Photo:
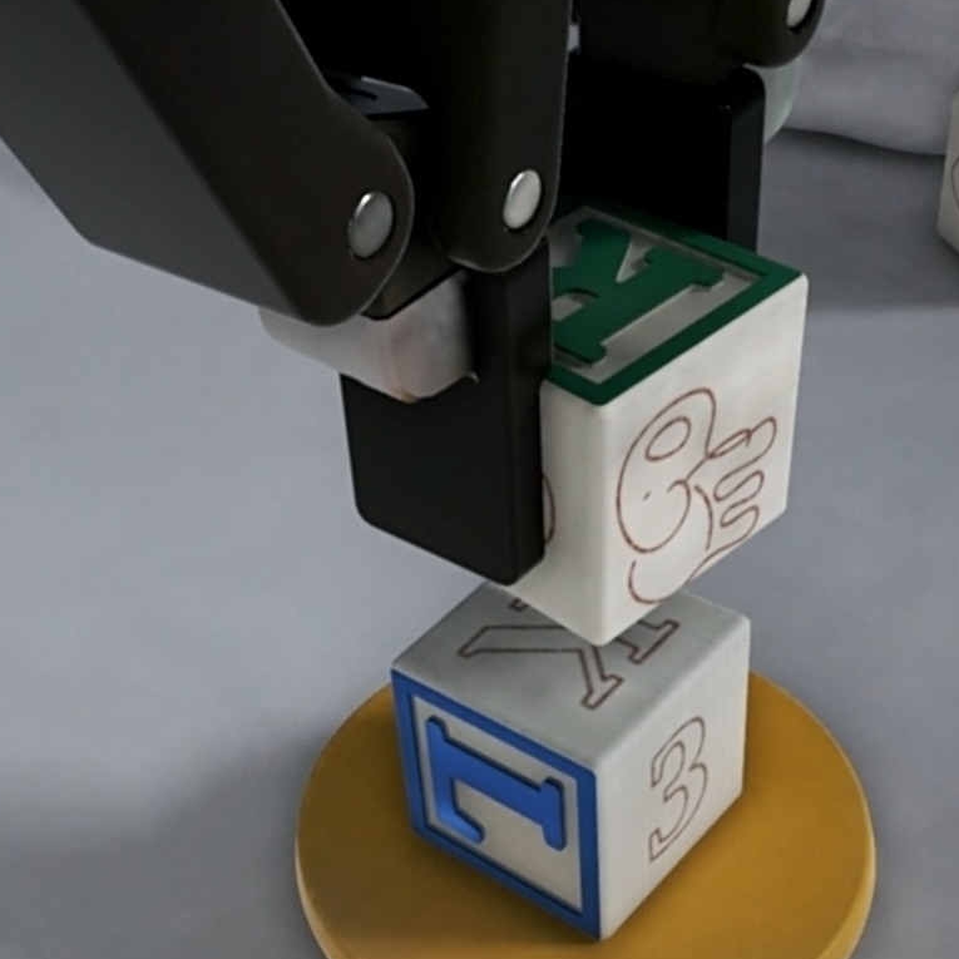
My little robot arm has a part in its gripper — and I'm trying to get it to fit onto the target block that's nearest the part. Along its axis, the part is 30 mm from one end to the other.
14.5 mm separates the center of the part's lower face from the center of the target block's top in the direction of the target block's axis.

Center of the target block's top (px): (567, 638)
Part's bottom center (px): (590, 521)
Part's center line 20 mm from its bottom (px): (590, 372)
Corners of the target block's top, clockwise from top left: (383, 662), (541, 524), (756, 614), (599, 773)
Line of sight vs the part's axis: 50°
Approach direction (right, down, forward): [0.15, 0.74, 0.65]
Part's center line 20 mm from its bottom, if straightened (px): (586, 370)
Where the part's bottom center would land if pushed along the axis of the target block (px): (593, 618)
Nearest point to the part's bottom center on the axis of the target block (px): (563, 541)
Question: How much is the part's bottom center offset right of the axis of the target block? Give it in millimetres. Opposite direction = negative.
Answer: +3.0
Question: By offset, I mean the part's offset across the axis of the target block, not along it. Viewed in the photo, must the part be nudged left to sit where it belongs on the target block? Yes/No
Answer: Yes
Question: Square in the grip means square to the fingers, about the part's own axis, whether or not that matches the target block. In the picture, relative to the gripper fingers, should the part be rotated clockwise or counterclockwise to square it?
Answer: It should be rotated counterclockwise.
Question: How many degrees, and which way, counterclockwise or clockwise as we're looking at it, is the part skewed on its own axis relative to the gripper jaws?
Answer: 7 degrees clockwise
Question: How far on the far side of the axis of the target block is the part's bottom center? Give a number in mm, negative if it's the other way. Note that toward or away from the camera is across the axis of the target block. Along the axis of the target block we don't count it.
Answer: +3.3
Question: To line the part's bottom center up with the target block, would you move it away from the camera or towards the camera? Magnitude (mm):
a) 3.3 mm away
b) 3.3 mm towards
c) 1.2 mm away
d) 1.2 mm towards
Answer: b
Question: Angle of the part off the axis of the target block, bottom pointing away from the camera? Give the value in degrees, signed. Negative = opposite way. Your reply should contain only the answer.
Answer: +1
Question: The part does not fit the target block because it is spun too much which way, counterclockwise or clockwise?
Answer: clockwise
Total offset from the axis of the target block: 4.5 mm
